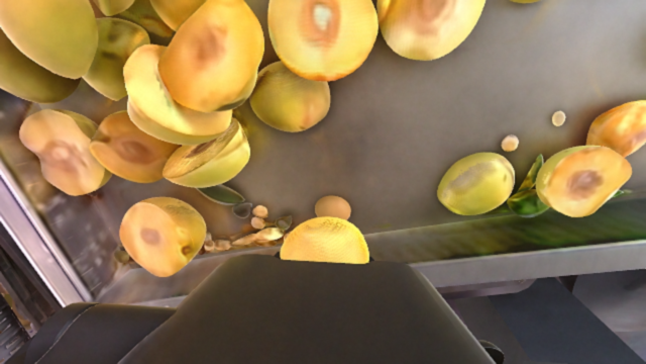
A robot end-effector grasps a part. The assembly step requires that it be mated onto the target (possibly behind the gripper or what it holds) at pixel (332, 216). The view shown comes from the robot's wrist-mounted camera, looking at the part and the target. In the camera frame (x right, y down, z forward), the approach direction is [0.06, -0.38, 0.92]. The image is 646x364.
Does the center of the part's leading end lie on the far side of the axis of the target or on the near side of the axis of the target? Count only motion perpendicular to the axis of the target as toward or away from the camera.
near side
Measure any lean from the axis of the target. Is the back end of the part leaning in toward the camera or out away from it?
toward
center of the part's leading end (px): (326, 261)
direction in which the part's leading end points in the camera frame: [0.04, -0.30, 0.95]
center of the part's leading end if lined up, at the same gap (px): (330, 271)
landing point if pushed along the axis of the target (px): (329, 208)
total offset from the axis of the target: 8.3 mm
